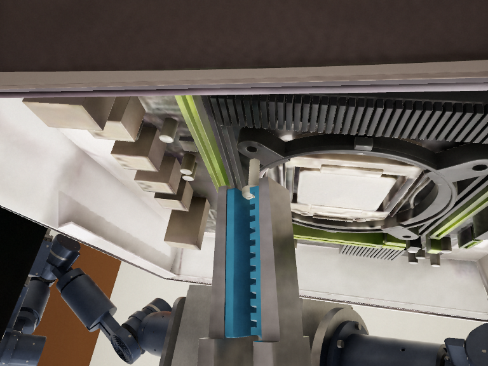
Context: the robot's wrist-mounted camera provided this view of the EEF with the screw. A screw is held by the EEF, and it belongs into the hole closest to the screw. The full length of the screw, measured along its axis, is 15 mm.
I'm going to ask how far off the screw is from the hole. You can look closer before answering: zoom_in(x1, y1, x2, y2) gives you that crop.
zoom_in(190, 120, 290, 220)
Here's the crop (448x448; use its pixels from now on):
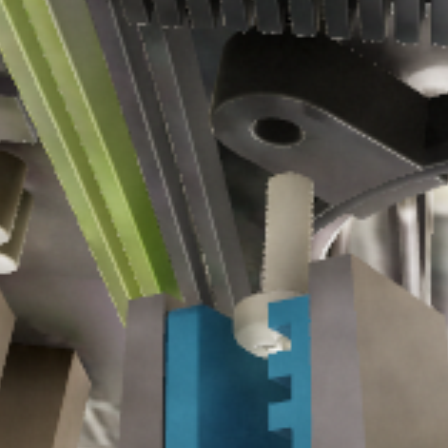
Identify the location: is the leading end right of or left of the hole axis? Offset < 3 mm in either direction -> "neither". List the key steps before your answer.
Leading end at [290, 180], hole at [277, 132]
Gap along the axis ≈ 3.3 mm
Pushed straight in, it lands at [296, 146]
Its miss has a component of 21.3 px right
Scale that way ≈ 11.77 px/mm
Offset = 21.3 / 11.77 = 1.8 mm
Final answer: neither
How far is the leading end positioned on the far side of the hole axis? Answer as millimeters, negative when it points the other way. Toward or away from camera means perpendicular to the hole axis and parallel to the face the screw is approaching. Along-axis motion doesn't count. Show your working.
Leading end at [290, 180], hole at [277, 132]
Gap along the axis ≈ 3.3 mm
Pushed straight in, it lands at [296, 146]
Its miss has a component of 10.2 px away from the camera
Scale that way ≈ 5.97 px/mm
Offset = 10.2 / 5.97 = 1.7 mm
Final answer: 1.7
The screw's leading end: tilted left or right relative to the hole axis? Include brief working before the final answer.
Leading end at [290, 180]
10 mm back along its center line: [286, 288]
If it were straight, that would be at [273, 286]
The difference has a component of 13.5 px right
At about 12.23 px/mm, that's 13.5 / 12.23 = 1.1 mm
Its tail end leans asin(1.1 / 10) = 6° that way, so its leading end points left
Final answer: Left
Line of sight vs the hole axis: 59°
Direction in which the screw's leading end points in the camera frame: [0.05, -0.91, 0.42]
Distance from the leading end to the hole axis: 2.5 mm
